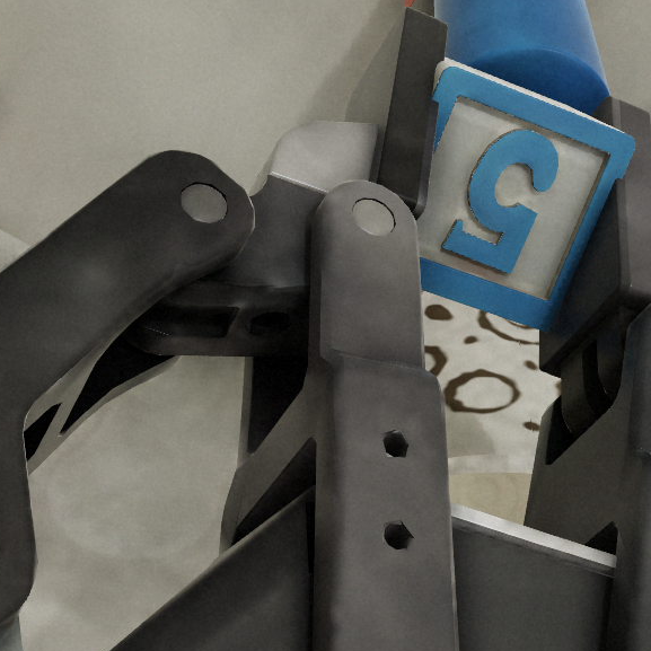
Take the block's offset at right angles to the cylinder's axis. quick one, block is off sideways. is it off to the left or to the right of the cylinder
to the left
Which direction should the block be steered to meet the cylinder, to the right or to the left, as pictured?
It should be steered to the right.
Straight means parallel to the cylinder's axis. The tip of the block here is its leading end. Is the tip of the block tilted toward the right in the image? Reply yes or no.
no
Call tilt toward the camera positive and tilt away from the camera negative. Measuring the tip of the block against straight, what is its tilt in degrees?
-20°
